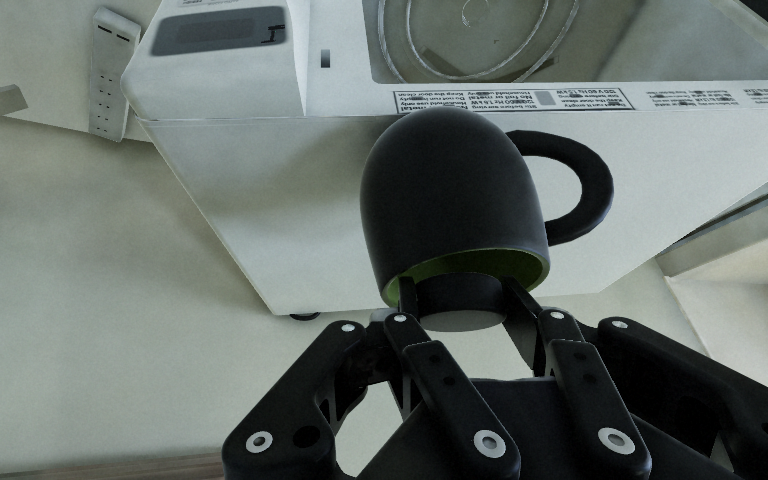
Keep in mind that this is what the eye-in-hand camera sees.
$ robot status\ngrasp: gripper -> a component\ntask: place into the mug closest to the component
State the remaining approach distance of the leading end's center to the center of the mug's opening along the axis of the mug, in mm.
5.9 mm
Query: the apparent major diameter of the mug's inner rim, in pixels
160 px
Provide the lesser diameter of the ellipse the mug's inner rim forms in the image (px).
58 px
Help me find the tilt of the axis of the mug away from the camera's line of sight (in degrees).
69°
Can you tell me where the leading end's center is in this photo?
x=455, y=287
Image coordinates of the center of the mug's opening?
x=463, y=288
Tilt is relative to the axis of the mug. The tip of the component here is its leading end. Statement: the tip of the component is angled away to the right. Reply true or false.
true
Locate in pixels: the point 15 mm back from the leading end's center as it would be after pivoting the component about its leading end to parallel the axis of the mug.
x=461, y=317
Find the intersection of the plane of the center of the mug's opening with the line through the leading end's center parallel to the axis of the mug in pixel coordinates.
x=452, y=276
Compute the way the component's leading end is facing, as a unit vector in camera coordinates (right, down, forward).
[0.00, -0.88, 0.47]
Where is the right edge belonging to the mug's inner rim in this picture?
x=543, y=272
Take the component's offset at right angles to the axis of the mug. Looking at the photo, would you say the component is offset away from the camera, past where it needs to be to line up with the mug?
No
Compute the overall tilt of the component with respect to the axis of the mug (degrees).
6°
